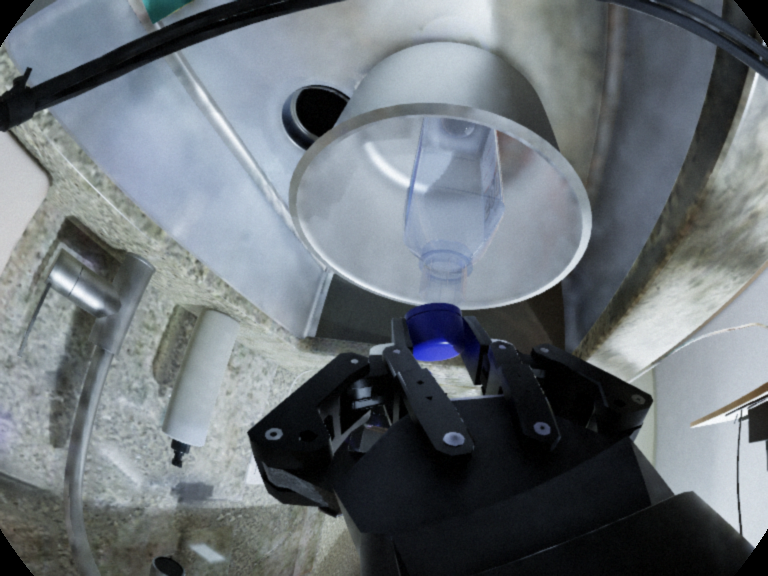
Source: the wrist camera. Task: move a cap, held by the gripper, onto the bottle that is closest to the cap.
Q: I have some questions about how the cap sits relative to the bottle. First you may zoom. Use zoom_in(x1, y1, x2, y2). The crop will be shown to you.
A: zoom_in(390, 260, 500, 370)
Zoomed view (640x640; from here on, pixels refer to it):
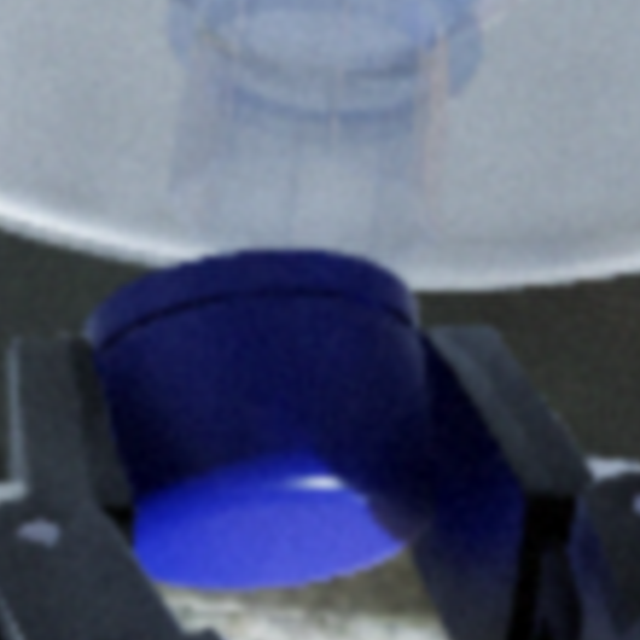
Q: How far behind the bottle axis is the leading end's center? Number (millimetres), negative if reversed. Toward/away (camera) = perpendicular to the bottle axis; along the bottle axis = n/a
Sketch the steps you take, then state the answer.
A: Leading end at [250, 327], bottle at [303, 220]
Gap along the axis ≈ 9.3 mm
Pushed straight on, it lands at [261, 239]
Its miss has a component of 24.1 px away from the viewer
Scale that way ≈ 4.74 px/mm
Offset = 24.1 / 4.74 = 5.1 mm
Answer: +5.1
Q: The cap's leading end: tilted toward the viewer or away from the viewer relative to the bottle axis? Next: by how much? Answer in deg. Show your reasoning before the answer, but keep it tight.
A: If it were straight, the cap would be seen about 66° from end-on
It's seen about 65° from end-on
Its rear end leans 66 - 65 = 1° toward the viewer, so its leading end points away from the viewer
Answer: Away, 1 degree
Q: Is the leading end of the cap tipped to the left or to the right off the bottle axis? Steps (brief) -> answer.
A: Leading end at [250, 327]
20 mm back along its center line: [270, 527]
If it were straight, that would be at [221, 527]
The difference has a component of 48.3 px to the right
At about 11.07 px/mm, that's 48.3 / 11.07 = 4.4 mm
Its rear end leans asin(4.4 / 20) = 13° that way, so its leading end points to the left
Answer: Left
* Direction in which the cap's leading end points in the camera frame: [-0.03, -0.86, 0.51]
